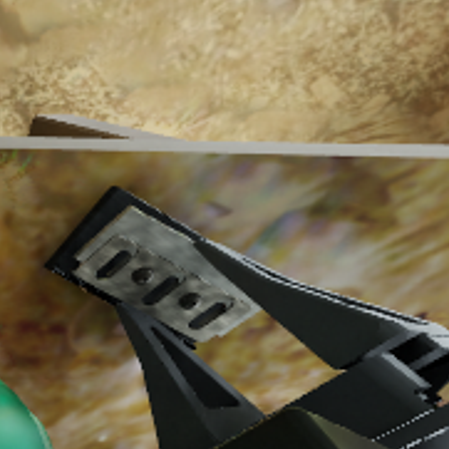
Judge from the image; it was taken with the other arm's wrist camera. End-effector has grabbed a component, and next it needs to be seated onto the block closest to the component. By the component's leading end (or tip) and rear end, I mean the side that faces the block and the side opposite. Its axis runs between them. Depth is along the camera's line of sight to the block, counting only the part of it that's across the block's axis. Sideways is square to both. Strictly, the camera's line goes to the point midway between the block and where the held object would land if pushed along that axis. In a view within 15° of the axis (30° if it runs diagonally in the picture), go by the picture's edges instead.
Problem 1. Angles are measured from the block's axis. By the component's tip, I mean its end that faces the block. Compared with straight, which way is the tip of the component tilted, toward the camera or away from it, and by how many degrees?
Away from the camera, 4°
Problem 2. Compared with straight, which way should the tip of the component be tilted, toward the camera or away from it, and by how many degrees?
Toward the camera, 4°
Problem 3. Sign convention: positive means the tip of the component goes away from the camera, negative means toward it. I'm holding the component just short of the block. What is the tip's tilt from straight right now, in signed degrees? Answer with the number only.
4
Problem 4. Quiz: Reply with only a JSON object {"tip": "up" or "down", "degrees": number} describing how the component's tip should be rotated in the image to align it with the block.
{"tip": "down", "degrees": 16}
